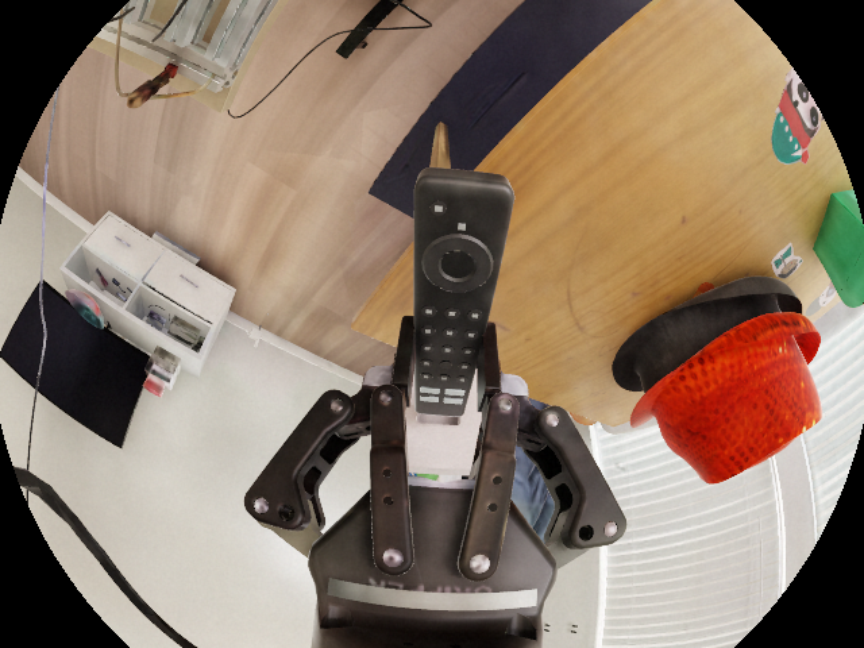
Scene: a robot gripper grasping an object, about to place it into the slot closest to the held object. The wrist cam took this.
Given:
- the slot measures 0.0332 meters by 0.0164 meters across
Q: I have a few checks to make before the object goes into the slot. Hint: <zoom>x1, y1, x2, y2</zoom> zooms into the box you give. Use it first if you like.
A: <zoom>330, 290, 520, 480</zoom>
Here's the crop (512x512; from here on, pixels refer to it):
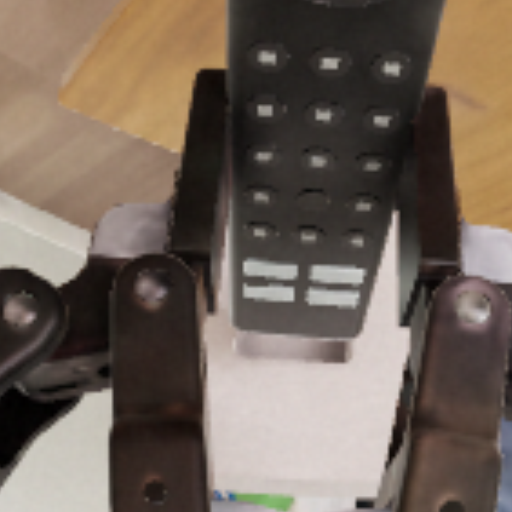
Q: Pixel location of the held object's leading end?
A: (297, 314)
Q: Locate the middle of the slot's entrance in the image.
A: (294, 333)
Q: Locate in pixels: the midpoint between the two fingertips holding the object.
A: (320, 106)
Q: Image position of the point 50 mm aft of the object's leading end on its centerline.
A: (312, 194)
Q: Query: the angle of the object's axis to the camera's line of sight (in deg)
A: 29°
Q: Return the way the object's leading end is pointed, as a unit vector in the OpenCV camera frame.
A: [-0.04, 0.69, 0.72]
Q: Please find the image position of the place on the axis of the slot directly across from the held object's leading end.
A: (300, 297)
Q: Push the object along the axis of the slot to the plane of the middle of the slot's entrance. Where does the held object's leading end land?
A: (291, 348)
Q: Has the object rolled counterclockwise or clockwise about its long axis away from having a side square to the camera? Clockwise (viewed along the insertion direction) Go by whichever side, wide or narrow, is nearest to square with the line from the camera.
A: counterclockwise
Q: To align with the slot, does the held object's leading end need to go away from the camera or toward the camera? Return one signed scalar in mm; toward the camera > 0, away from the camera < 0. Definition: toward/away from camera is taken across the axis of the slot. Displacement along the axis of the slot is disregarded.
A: -5
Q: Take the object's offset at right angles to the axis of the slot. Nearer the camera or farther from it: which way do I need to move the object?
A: Farther from it.
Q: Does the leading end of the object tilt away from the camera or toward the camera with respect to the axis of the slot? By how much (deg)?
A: toward, 7°
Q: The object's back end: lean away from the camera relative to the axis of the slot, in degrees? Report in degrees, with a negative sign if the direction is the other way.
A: 7
